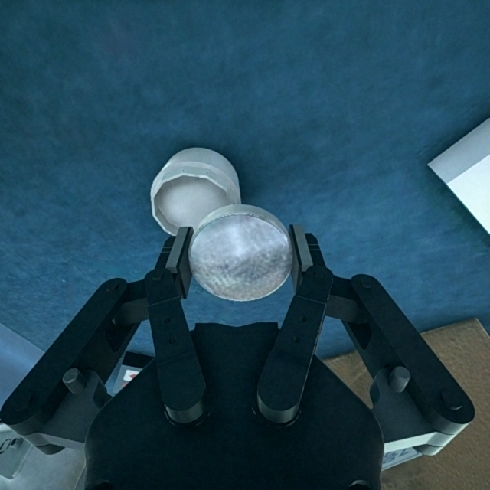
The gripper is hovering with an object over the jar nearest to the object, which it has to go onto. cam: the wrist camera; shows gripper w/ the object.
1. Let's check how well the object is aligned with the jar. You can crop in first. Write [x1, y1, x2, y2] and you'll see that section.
[130, 90, 400, 360]
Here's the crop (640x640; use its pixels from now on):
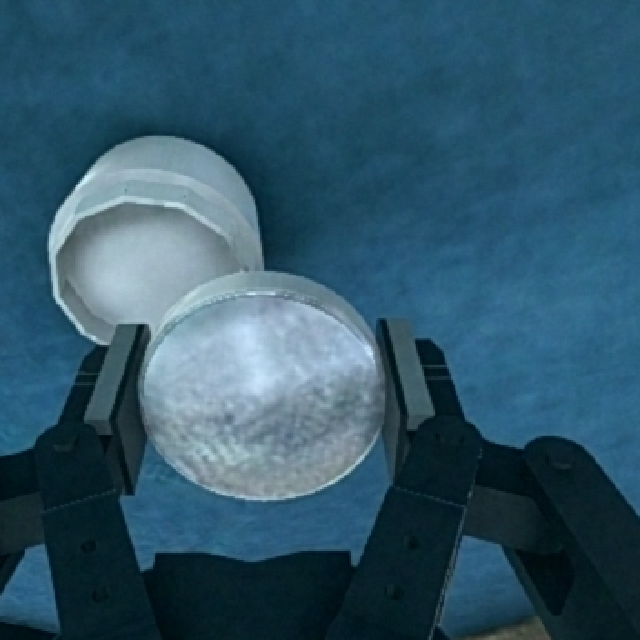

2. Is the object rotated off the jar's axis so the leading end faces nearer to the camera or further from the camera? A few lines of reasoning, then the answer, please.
If it were straight, the object would be seen about 43° from end-on
It's seen about 31° from end-on
Its tail end leans 43 - 31 = 12° nearer to the camera, so its leading end points further from the camera
=> Further

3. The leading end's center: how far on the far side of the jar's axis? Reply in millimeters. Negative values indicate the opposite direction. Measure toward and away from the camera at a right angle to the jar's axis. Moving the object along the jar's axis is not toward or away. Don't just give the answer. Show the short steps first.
Leading end at (263, 379), jar at (151, 288)
Gap along the axis ≈ 18.0 mm
Pushed straight on, it lands at (265, 331)
Its miss has a component of 26.1 px further from the camera
Scale that way ≈ 3.13 px/mm
Offset = 26.1 / 3.13 = 8.3 mm
=> 8.3
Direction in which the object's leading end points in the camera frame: [0.02, -0.50, 0.87]
